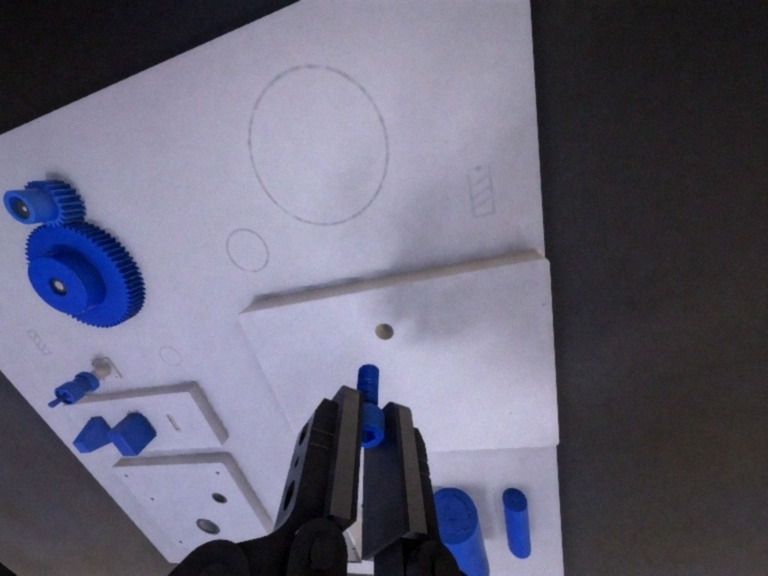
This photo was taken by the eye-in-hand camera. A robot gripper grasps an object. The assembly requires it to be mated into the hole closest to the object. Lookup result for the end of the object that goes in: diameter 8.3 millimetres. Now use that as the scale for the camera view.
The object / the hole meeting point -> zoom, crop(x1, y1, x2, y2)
crop(280, 300, 420, 440)
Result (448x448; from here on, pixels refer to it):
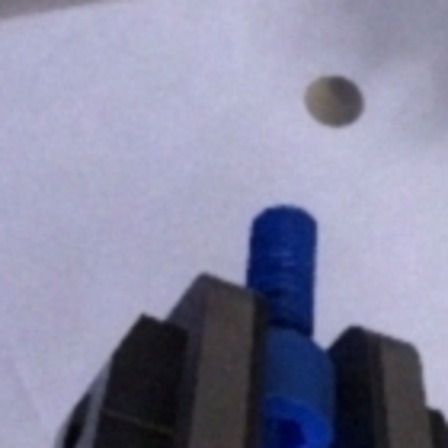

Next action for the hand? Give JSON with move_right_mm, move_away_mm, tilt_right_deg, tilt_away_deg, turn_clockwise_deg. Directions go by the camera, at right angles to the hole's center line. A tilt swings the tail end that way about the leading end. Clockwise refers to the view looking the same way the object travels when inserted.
{"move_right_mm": 1.8, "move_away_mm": -2.1, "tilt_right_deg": -9, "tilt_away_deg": -6, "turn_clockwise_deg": 0}
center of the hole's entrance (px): [334, 102]
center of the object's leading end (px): [284, 225]
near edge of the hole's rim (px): [341, 77]
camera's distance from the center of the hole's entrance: 14.5 cm
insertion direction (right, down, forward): [0.15, -0.40, 0.91]
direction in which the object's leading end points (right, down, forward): [0.02, -0.52, 0.86]
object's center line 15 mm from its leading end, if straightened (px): [258, 312]
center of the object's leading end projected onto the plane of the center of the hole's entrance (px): [319, 109]
